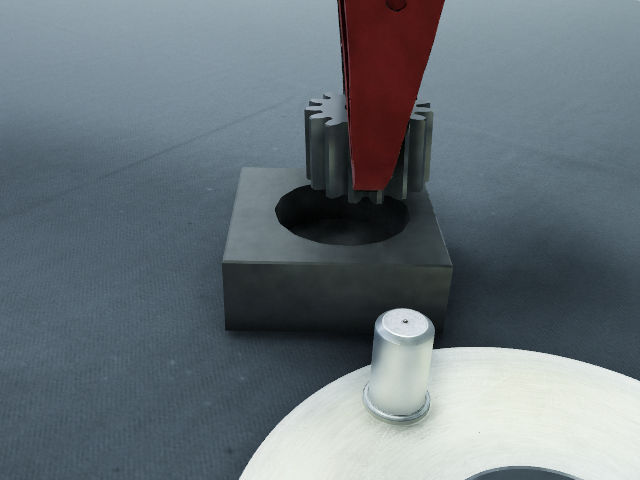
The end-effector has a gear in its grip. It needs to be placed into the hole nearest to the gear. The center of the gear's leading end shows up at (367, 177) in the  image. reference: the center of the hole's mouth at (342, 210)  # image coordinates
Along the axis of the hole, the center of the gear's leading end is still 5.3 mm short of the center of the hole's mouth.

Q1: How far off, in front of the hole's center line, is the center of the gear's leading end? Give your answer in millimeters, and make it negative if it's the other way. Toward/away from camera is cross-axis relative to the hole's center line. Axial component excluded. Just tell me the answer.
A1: -15.6

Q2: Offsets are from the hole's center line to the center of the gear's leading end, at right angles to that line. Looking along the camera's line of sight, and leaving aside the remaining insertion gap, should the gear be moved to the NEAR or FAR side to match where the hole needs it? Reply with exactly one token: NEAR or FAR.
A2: NEAR

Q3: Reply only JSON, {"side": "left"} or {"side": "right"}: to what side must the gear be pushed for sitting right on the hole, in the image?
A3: {"side": "left"}

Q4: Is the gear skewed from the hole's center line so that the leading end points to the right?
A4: yes

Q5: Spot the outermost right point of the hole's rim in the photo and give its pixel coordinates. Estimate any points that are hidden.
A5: (410, 215)

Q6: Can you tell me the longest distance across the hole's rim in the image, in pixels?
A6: 134 px

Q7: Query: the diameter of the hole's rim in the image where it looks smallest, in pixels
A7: 64 px

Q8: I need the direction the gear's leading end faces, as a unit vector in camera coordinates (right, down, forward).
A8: [0.02, 0.86, 0.51]

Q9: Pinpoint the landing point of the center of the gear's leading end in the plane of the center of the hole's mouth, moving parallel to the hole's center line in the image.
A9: (366, 191)

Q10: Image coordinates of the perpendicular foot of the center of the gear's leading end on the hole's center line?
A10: (343, 196)
